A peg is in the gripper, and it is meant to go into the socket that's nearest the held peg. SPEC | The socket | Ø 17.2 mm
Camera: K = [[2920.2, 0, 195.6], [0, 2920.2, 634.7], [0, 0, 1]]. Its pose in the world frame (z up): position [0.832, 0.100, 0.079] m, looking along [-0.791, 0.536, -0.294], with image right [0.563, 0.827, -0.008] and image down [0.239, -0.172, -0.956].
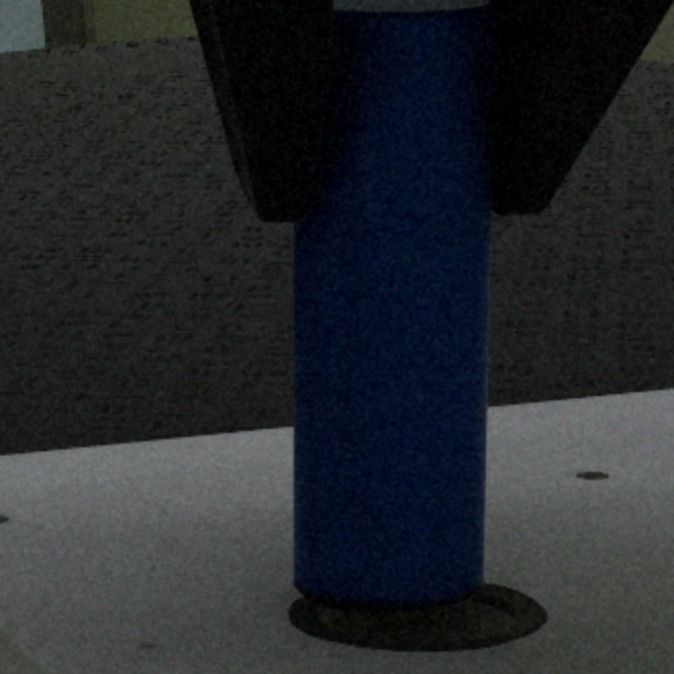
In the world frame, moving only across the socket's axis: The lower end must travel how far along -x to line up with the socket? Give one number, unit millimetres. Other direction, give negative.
-3
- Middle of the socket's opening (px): [417, 613]
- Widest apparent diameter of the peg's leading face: 189 px
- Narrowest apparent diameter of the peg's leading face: 55 px
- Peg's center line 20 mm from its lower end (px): [390, 358]
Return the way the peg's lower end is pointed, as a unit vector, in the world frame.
[-0.01, 0.01, -1.00]
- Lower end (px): [388, 587]
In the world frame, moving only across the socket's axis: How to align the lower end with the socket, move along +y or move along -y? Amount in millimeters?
+y, 1 mm
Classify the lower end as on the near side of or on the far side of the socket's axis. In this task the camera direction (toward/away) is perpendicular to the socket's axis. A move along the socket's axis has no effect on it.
Far side
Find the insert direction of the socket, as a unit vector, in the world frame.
[0.00, 0.00, -1.00]
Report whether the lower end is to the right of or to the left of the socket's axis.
Left
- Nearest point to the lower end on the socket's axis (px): [417, 594]
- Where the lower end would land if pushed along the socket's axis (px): [387, 606]
